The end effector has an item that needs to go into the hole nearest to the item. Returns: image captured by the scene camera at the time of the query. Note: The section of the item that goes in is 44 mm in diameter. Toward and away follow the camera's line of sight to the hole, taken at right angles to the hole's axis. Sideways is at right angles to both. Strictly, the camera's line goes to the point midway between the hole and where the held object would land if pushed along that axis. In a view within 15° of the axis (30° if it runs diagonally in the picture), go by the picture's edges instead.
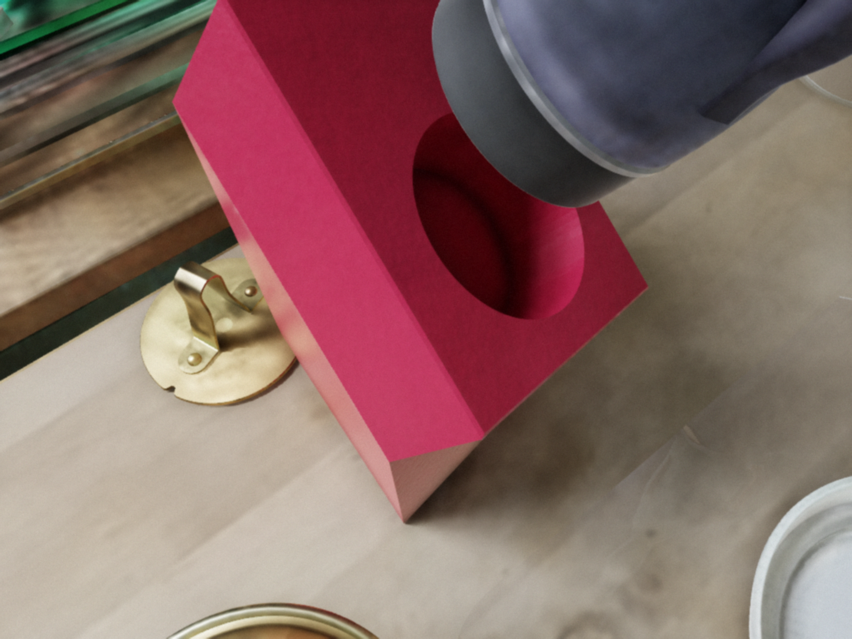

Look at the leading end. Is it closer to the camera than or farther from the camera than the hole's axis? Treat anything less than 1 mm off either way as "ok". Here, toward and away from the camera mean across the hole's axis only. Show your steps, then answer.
Leading end at (530, 94), hole at (506, 211)
Gap along the axis ≈ 25.1 mm
Pushed straight in, it lands at (443, 167)
Its miss has a component of 26.1 px closer to the camera
Scale that way ≈ 3.18 px/mm
Offset = 26.1 / 3.18 = 8.2 mm
Final answer: closer

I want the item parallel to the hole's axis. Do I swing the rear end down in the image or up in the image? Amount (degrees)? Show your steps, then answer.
Leading end at (530, 94)
10 mm back along its center line: (575, 58)
If it were straight, that would be at (574, 57)
The difference has a component of 0.7 px down in the image
At about 6.47 px/mm, that's 0.7 / 6.47 = 0.1 mm
Its rear end leans asin(0.1 / 10) = 1° that way, so its leading end points up in the image
Final answer: up, 1°

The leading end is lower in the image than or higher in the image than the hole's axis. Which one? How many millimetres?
higher, 15.0 mm

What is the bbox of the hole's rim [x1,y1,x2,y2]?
[412, 110, 584, 319]

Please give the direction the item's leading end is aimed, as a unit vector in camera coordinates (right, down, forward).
[-0.58, 0.30, 0.76]
